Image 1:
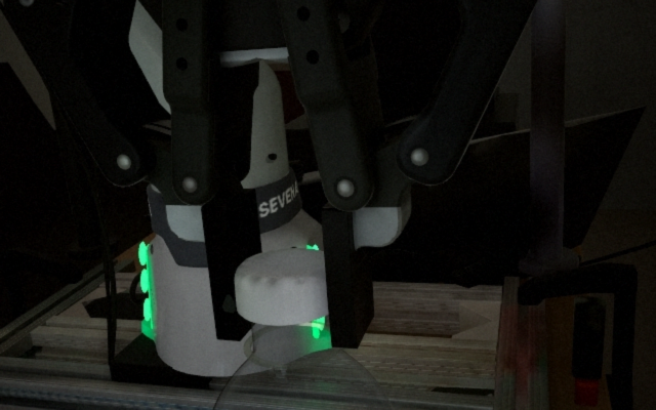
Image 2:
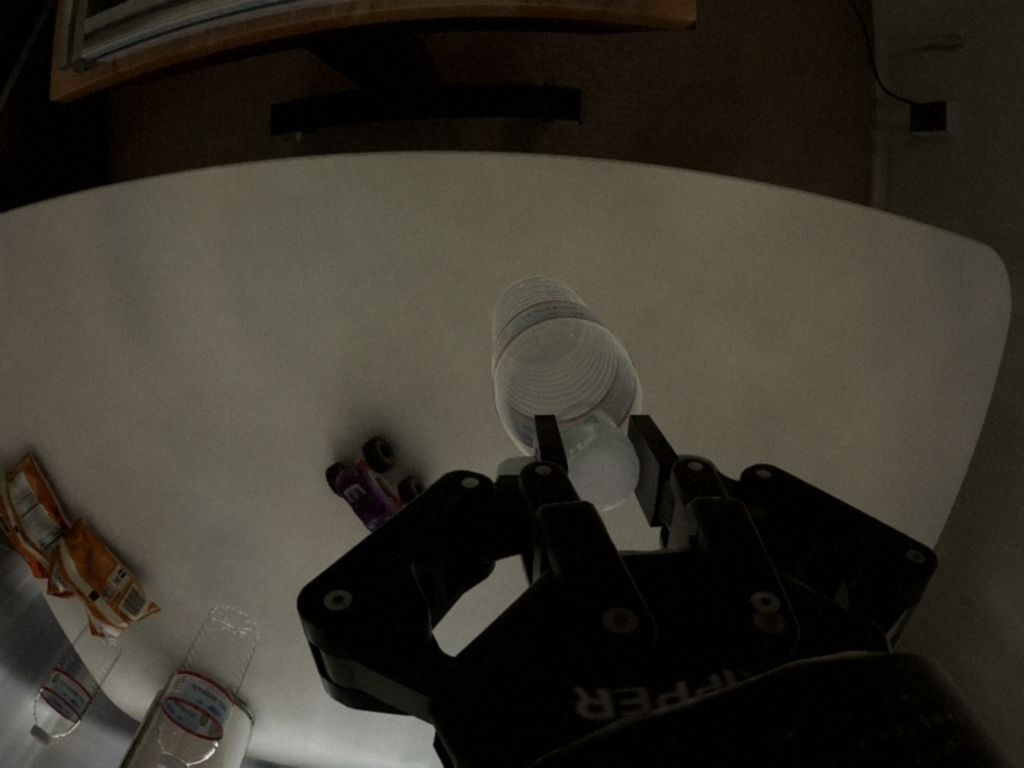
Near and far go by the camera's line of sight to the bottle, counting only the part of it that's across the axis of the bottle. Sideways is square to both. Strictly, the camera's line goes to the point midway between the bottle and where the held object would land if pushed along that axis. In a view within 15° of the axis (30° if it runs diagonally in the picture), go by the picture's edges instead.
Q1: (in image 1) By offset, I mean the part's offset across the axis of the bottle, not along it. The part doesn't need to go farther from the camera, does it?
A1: Yes, it does.

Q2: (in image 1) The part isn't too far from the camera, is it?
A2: No, it isn't.

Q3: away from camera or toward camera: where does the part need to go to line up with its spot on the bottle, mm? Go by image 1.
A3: away from camera, 1.9 mm
